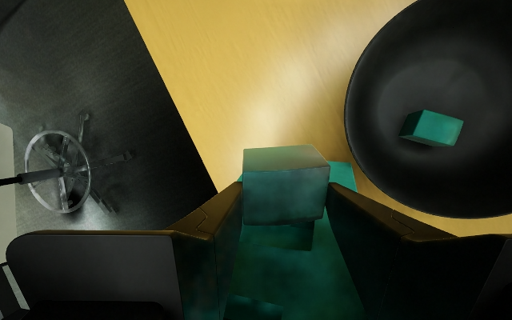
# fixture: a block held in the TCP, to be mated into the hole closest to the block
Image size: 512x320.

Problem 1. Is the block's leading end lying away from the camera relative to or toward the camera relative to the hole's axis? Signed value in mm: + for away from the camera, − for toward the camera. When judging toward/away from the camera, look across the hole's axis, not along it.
-5.0
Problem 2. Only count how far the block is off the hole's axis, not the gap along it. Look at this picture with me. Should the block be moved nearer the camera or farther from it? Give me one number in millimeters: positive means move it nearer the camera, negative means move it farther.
-5.0 mm
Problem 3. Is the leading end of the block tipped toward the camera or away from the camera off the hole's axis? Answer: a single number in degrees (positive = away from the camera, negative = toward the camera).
-0.1
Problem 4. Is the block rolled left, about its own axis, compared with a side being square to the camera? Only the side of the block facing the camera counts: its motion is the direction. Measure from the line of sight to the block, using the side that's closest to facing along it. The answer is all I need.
No
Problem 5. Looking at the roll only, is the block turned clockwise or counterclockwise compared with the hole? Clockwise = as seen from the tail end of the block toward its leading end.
Counterclockwise
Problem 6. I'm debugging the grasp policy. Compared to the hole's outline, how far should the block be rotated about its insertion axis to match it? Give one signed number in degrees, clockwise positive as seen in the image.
19.7°
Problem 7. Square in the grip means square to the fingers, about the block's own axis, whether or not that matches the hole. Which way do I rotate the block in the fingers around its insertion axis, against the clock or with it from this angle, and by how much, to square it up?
With the clock, 4.4°
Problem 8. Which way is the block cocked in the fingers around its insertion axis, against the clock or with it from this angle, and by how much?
Against the clock, 4.4°
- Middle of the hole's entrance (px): [274, 222]
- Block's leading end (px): [279, 206]
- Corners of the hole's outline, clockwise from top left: [247, 200], [315, 209], [312, 254], [225, 238]
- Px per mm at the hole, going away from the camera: 1.1
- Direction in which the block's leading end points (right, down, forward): [0.01, 0.92, 0.39]
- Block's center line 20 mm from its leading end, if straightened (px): [279, 174]
